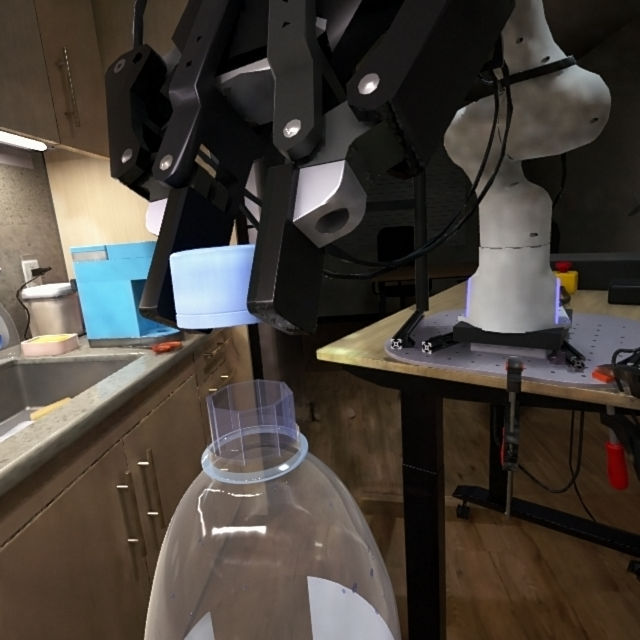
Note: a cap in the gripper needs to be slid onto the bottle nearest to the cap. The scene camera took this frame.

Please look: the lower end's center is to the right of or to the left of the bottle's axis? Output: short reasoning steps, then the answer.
Lower end at (236, 319), bottle at (249, 394)
Gap along the axis ≈ 22.3 mm
Pushed straight on, it lands at (245, 397)
Its miss has a component of 3.7 px left
Scale that way ≈ 3.63 px/mm
Offset = 3.7 / 3.63 = 1.0 mm
Answer: left

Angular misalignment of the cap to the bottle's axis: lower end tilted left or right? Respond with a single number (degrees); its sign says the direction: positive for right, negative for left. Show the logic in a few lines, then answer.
Lower end at (236, 319)
10 mm back along its center line: (231, 282)
If it were straight, that would be at (232, 282)
The difference has a component of 0.2 px left
At about 3.86 px/mm, that's 0.2 / 3.86 = 0.1 mm
Its tail end leans asin(0.1 / 10) = 1° that way, so its lower end points right
Answer: 1

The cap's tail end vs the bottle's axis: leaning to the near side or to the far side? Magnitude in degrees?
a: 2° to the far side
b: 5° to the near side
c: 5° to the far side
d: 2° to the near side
c

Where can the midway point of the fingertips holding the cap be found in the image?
(225, 326)

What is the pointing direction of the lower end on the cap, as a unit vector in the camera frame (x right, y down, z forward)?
[0.10, 0.99, 0.13]

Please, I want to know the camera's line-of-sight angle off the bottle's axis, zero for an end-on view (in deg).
69°

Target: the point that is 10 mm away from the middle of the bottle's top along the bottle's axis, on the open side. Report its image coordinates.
(245, 361)
